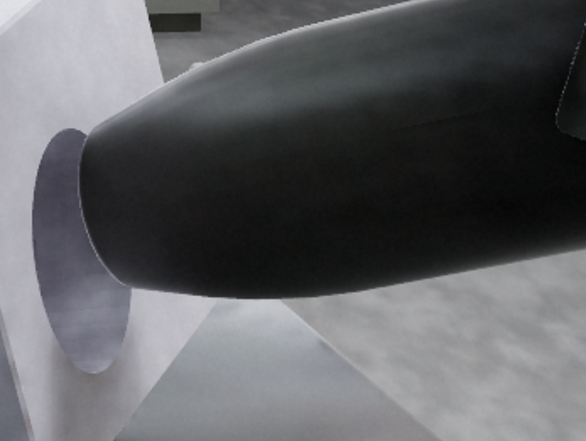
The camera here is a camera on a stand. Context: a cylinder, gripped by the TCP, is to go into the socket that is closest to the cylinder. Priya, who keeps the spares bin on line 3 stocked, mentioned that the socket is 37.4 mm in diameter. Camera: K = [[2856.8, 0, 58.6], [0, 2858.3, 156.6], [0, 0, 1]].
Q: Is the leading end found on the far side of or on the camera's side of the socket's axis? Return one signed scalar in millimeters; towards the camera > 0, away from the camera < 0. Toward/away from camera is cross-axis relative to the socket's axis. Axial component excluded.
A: -3.1

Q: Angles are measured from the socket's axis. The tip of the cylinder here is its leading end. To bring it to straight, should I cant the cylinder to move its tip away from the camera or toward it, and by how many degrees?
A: Tip toward the camera, 3.0°

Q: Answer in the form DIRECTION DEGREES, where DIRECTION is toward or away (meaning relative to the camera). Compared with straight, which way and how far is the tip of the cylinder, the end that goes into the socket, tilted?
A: away 3.0

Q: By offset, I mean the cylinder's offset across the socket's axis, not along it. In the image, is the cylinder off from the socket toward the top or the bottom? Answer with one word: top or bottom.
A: top

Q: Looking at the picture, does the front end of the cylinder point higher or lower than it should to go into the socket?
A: lower

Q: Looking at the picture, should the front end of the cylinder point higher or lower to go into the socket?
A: higher
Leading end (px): (112, 206)
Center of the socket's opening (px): (83, 250)
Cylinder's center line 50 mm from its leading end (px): (417, 142)
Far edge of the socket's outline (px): (130, 244)
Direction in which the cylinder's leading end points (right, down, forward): [-0.87, 0.19, 0.45]
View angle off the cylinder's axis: 64.3°
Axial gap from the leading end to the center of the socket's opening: 4.1 mm
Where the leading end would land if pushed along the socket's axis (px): (87, 209)
